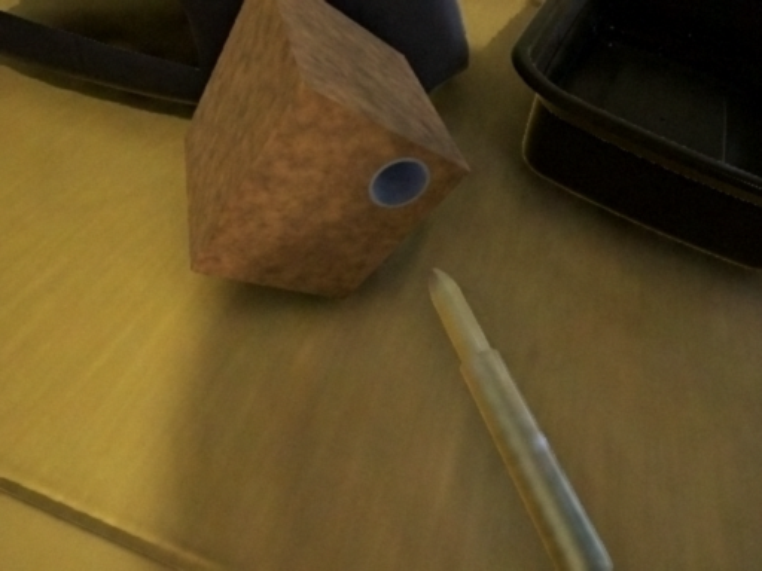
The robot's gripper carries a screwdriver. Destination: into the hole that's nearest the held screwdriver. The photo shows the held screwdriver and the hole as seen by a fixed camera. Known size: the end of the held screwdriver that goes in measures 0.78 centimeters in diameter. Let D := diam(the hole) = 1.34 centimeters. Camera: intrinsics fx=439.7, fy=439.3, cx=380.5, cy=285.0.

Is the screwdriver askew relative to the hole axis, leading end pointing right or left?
left
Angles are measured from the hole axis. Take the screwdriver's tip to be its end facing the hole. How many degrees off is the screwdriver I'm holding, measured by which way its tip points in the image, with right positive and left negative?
-3.2°
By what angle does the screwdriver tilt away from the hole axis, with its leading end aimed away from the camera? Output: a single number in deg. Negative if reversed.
-2.4
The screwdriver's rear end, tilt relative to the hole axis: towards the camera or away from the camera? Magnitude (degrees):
2.4° away
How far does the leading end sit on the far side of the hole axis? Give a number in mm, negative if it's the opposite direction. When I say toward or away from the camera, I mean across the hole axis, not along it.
1.9
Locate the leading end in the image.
(432, 269)
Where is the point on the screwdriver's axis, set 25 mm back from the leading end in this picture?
(487, 375)
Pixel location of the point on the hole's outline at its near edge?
(391, 164)
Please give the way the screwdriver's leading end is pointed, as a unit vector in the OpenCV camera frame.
[-0.34, -0.79, 0.51]
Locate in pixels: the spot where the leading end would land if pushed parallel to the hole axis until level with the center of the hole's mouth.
(398, 190)
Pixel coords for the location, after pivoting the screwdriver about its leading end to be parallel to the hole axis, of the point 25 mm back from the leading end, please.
(479, 377)
